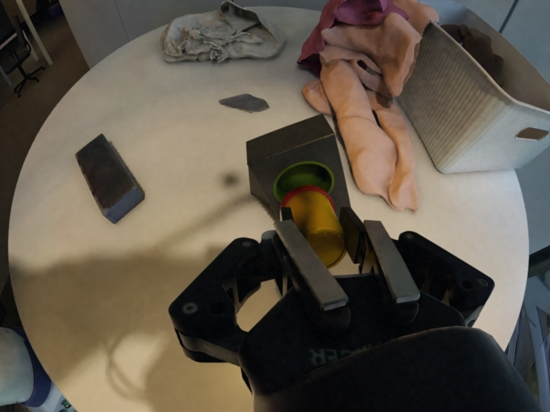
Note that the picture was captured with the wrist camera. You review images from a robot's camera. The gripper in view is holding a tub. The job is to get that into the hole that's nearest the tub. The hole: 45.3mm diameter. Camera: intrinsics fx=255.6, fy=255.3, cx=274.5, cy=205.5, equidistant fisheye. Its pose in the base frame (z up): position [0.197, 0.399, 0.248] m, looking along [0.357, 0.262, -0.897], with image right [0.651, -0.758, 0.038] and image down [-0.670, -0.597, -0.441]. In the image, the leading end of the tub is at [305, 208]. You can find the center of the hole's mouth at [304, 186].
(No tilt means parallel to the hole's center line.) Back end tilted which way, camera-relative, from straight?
Toward the camera.
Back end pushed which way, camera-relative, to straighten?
Away from the camera.
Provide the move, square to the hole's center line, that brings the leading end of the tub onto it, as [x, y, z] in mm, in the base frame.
[2.8, 4.3, 15.5]
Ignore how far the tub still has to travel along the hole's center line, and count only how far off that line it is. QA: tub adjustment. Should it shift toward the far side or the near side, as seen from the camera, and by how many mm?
Near side, 16 mm
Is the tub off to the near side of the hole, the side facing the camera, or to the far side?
far
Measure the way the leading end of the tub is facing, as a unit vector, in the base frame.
[0.58, 0.57, -0.58]
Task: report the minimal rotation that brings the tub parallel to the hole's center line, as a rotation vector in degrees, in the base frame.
[13, -11, 2]
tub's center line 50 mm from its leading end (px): [319, 245]
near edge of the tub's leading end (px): [298, 186]
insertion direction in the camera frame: [-0.12, -0.72, 0.69]
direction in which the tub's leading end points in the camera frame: [-0.07, -0.48, 0.88]
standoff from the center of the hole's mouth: 8 mm
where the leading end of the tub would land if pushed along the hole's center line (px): [303, 201]
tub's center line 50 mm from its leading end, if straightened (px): [319, 260]
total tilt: 18 deg
